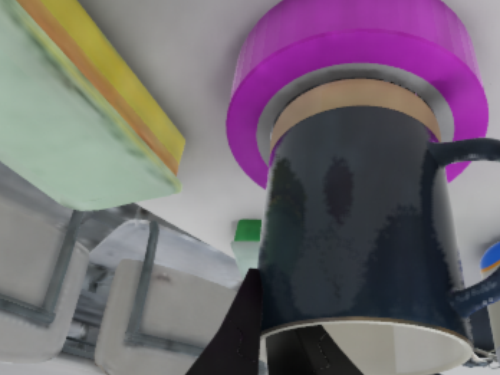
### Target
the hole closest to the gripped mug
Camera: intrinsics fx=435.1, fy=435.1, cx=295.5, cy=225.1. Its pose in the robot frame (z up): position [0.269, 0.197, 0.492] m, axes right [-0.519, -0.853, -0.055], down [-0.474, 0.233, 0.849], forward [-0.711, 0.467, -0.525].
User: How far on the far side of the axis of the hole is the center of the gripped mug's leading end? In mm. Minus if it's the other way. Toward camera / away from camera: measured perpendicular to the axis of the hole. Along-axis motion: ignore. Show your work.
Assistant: Leading end at (353,139), hole at (352,144)
Gap along the axis ≈ 5.0 mm
Pushed straight in, it lands at (353,131)
Its miss has a component of 12.8 px to the near side
Scale that way ≈ 1.42 px/mm
Offset = 12.8 / 1.42 = 9.0 mm
Answer: -9.0
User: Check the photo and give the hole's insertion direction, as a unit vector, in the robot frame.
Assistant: [0.00, 0.00, -1.00]
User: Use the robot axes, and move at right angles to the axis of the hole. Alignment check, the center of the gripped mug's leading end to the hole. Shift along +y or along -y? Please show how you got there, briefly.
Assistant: Move right ≈ -0.4 mm, along [-0.41, -0.91, 0.00]
Move to the far side ≈ 9.0 mm, along [-0.91, 0.41, 0.00]
y: -0.4 × -0.91 + 9.0 × 0.41 = 4.1 mm
Answer: +y
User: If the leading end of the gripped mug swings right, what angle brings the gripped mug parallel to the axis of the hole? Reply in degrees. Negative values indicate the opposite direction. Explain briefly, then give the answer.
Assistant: Leading end at (353,139)
50 mm back along its center line: (355,229)
If it were straight, that would be at (355,228)
The difference has a component of 0.3 px right
At about 2.41 px/mm, that's 0.3 / 2.41 = 0.1 mm
Its tail end leans asin(0.1 / 50) = 0° that way
Answer: 0
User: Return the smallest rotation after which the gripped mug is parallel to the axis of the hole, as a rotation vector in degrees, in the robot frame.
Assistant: [0, 1, 0]
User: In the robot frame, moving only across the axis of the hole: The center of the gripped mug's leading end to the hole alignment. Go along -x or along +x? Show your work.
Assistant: Move right ≈ -0.4 mm, along [-0.41, -0.91, 0.00]
Move to the far side ≈ 9.0 mm, along [-0.91, 0.41, 0.00]
x: -0.4 × -0.41 + 9.0 × -0.91 = -8.0 mm
Answer: -x
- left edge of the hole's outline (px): (271,147)
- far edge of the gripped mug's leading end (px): (354,185)
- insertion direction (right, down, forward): [0.06, -0.85, 0.53]
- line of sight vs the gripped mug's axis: 48 deg
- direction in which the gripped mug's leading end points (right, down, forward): [0.05, -0.86, 0.51]
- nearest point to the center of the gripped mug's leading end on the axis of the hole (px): (352,151)
